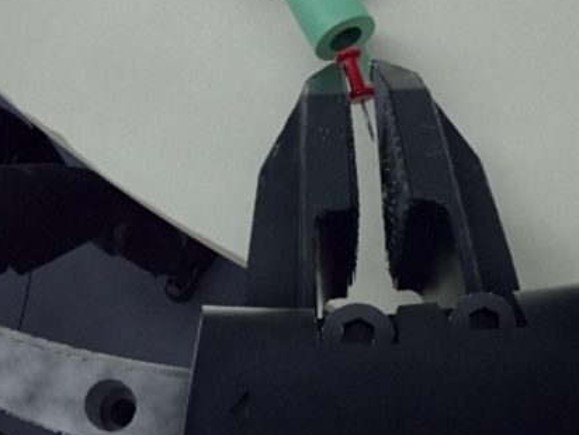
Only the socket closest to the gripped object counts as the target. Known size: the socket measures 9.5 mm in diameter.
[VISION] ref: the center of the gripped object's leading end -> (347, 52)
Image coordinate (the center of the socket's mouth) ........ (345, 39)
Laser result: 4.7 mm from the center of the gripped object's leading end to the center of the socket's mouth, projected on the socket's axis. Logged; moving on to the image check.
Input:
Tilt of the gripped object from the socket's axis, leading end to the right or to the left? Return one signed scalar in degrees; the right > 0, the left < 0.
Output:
13

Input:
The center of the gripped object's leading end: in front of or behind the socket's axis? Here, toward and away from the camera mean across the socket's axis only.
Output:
In front

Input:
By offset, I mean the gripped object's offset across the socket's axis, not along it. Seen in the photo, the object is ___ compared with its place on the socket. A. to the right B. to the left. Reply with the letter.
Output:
B

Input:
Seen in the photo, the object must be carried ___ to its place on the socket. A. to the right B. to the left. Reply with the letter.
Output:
A

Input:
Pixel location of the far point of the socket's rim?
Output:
(350, 46)

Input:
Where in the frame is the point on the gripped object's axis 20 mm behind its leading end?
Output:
(369, 127)

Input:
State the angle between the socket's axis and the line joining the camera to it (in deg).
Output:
61 deg

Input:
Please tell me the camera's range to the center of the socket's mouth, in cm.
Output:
11.4 cm

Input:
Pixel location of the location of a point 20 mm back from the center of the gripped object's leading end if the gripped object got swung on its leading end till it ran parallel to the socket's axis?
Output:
(386, 118)

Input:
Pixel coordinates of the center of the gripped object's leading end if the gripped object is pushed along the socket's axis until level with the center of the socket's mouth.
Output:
(339, 39)
